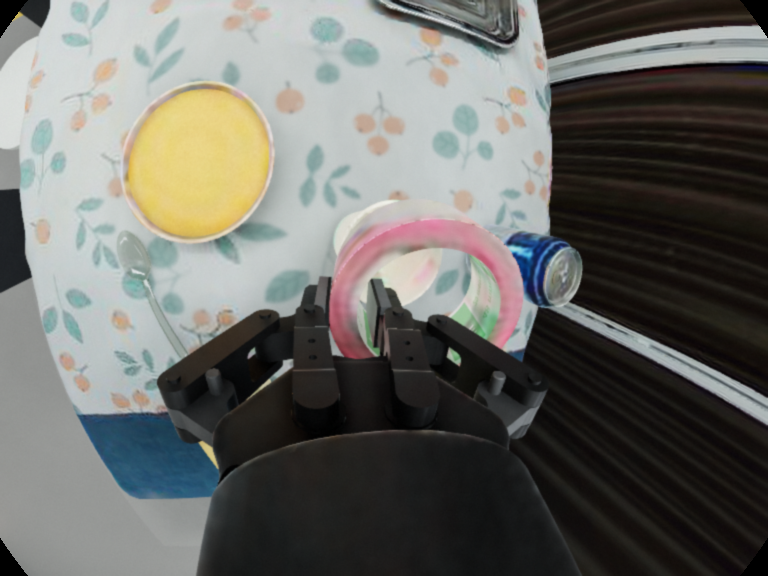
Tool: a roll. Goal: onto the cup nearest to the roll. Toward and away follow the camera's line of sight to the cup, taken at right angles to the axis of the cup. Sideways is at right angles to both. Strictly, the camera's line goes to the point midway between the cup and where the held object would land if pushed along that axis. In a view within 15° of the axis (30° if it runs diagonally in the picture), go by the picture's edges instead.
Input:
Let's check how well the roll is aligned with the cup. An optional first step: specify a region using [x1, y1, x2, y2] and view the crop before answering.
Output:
[300, 110, 570, 380]
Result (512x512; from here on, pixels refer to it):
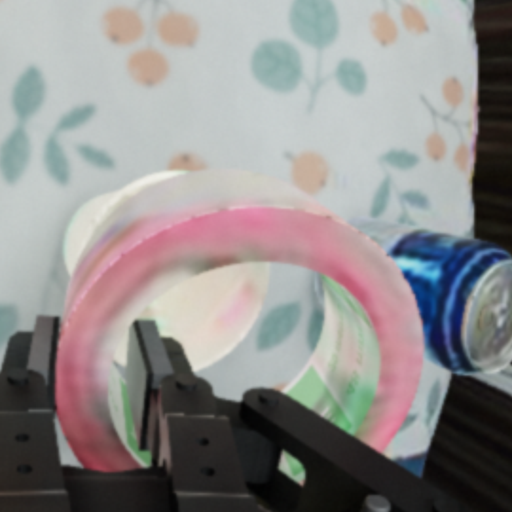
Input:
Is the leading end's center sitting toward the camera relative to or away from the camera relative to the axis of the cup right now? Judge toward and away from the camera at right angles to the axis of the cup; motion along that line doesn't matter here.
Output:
Away
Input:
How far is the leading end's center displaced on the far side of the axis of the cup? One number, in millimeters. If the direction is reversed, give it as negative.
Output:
10.6
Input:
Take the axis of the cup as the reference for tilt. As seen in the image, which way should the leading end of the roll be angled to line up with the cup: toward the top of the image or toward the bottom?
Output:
bottom
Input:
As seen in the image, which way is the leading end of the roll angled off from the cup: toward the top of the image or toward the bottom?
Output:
top
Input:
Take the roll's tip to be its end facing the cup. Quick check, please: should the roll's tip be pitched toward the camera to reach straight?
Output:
Yes
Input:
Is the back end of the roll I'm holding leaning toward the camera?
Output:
Yes.
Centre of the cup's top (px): (179,276)
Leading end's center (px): (218,323)
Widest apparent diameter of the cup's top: 211 px
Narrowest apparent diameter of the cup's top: 191 px
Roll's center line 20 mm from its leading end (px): (231,351)
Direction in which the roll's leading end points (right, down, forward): [-0.11, -0.45, 0.89]
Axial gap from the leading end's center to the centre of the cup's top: 22.6 mm
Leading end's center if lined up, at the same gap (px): (205,289)
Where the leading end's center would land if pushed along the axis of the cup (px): (191,307)
